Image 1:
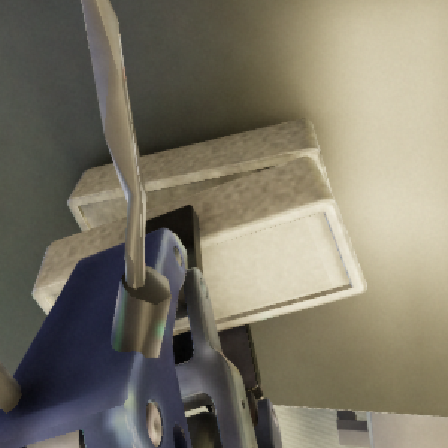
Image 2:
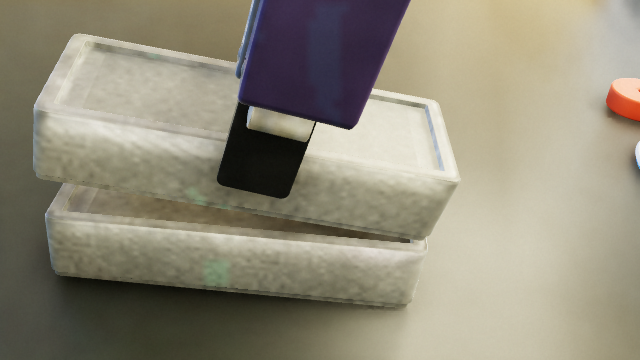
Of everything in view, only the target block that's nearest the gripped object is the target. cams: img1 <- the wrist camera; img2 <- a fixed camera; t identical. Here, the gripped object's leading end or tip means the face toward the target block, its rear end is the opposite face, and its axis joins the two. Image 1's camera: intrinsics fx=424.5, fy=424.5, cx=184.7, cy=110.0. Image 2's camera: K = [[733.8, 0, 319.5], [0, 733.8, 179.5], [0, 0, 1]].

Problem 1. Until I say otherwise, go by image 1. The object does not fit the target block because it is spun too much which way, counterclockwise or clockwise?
counterclockwise

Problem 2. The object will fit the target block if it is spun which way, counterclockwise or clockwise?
clockwise

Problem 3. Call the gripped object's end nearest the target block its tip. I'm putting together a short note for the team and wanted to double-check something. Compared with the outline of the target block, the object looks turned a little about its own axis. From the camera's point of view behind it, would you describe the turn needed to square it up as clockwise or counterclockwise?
Clockwise

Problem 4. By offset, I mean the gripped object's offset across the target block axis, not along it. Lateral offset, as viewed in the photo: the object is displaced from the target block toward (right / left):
Right

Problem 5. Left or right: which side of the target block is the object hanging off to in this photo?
right

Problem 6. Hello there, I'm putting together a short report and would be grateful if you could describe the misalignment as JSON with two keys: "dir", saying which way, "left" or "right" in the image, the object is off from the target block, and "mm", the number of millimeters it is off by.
{"dir": "right", "mm": 1}

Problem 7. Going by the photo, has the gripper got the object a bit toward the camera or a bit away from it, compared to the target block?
A bit away from the camera, 3 mm.

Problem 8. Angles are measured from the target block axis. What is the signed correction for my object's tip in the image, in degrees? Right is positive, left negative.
8°

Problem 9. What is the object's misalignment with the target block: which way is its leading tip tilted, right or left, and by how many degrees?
Left, 8 degrees

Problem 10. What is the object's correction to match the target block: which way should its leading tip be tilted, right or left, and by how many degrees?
Right, 8 degrees
